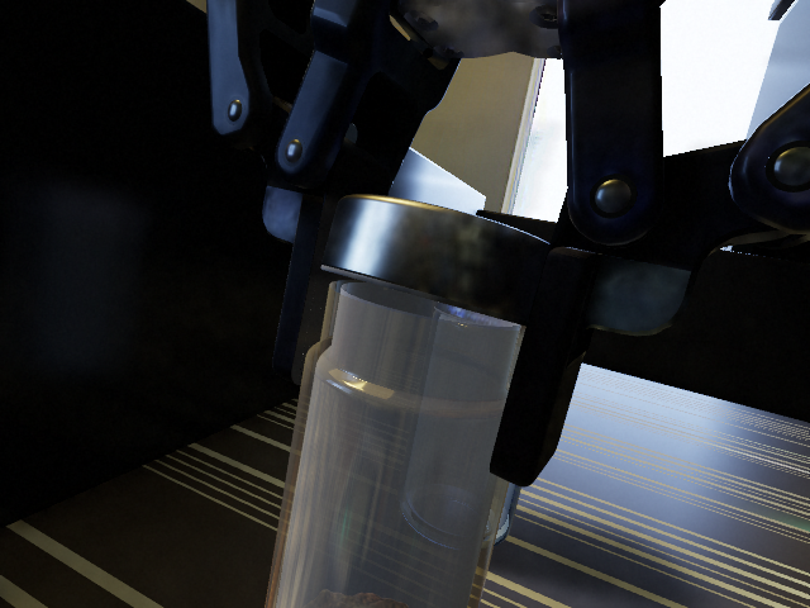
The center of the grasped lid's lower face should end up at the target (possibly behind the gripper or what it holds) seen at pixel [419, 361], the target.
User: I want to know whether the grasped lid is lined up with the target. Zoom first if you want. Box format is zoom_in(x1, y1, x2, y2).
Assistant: zoom_in(160, 100, 630, 570)
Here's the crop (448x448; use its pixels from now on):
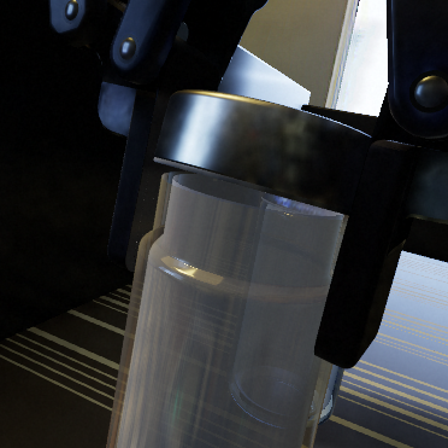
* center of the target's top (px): [247, 248]
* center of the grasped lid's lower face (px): [260, 191]
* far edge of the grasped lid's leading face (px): [259, 191]
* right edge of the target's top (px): [349, 270]
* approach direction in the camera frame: [-0.19, 0.97, 0.15]
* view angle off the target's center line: 75°
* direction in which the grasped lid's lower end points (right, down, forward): [-0.27, 0.96, 0.02]
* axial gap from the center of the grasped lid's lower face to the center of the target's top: 12.2 mm
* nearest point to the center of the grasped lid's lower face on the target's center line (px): [258, 190]
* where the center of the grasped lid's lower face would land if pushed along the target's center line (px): [249, 249]
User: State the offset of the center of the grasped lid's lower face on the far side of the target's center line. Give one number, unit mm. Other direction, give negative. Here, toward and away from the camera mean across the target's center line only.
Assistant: -0.2
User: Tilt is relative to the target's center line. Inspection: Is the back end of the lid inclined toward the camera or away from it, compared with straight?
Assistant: The back end is inclined 8° away from the camera.
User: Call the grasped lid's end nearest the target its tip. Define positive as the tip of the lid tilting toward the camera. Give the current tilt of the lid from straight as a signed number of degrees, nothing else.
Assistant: 8
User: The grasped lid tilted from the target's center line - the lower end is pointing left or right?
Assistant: left
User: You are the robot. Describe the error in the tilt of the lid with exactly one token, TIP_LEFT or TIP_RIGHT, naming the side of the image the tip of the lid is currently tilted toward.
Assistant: TIP_LEFT
